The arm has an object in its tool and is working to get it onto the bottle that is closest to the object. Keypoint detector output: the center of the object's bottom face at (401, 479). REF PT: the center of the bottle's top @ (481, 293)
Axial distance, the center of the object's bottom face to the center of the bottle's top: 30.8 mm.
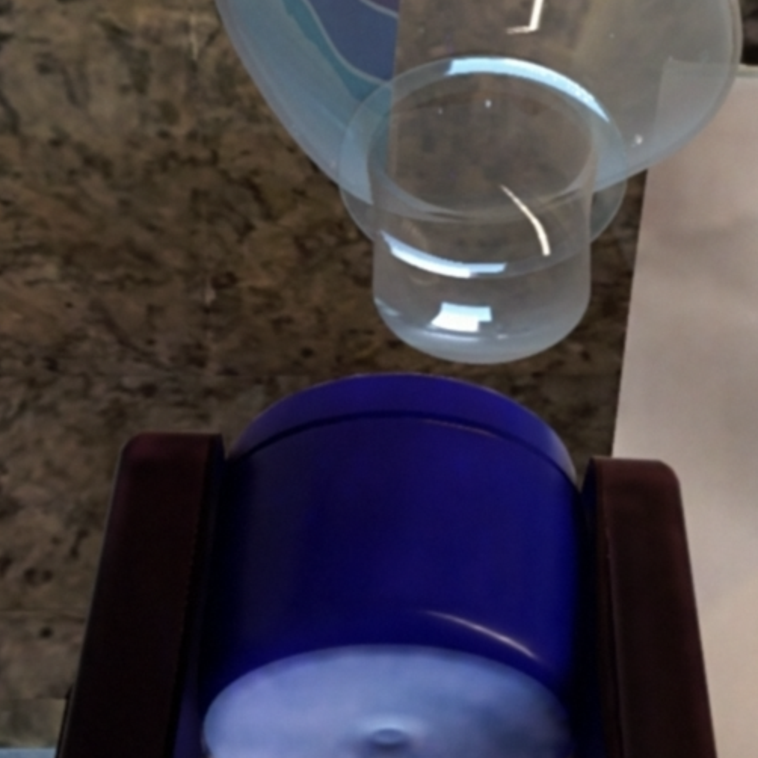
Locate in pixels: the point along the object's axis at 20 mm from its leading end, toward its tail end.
(389, 713)
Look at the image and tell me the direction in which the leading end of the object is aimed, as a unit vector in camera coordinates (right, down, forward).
[-0.03, -0.68, 0.73]
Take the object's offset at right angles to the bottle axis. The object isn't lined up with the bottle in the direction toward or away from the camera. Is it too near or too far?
Too near
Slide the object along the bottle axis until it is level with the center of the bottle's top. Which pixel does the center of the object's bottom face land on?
(416, 221)
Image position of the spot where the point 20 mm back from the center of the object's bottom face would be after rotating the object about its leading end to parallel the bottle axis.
(387, 713)
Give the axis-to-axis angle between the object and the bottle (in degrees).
0°
